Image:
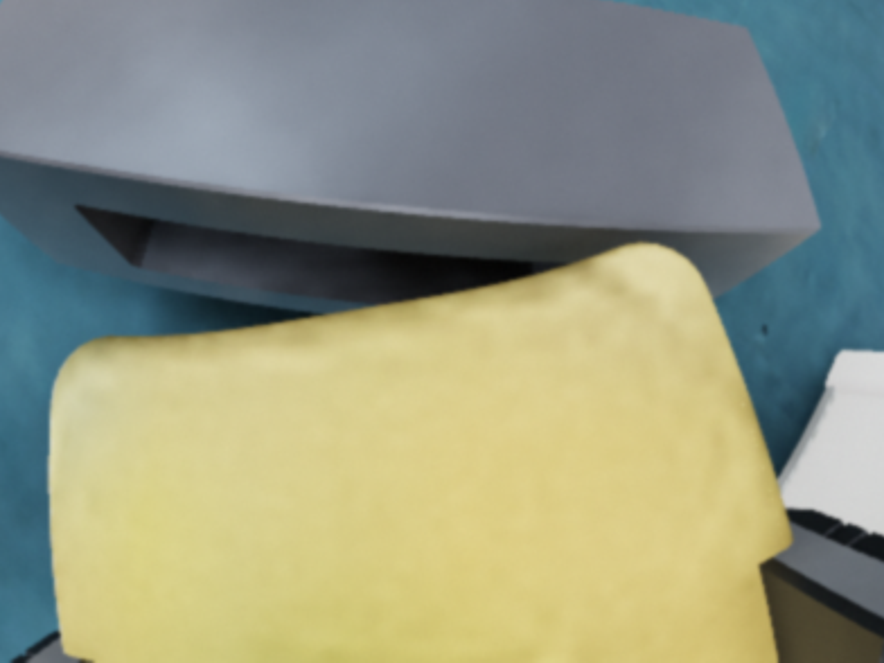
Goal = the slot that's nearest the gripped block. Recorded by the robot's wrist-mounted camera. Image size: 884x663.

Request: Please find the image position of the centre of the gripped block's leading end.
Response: [368, 335]
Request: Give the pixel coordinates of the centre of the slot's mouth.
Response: [317, 274]
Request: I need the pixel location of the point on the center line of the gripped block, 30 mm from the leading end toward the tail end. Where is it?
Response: [412, 583]
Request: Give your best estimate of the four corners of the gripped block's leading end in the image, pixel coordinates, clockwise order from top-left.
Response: [72, 333], [654, 226], [600, 305], [170, 384]
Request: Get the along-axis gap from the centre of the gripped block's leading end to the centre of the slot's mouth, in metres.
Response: 0.0115 m
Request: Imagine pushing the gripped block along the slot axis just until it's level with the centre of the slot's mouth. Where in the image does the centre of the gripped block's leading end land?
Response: [377, 247]
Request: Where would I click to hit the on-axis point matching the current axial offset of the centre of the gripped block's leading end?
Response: [306, 347]
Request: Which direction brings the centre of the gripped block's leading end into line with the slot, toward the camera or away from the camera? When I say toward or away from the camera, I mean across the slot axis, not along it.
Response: away
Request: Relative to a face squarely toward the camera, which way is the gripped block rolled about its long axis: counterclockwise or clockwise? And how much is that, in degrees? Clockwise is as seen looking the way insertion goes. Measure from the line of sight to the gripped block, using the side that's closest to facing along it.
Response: counterclockwise, 5.8°
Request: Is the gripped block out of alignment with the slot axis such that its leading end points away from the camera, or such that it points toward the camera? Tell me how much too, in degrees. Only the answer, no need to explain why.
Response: away, 6.3°
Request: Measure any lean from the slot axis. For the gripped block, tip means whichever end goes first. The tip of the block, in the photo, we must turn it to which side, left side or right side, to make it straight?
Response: right
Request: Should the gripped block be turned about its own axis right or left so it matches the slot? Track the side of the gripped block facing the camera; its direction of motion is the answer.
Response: right
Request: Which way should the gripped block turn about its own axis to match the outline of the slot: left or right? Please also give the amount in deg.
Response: right, 8.9°
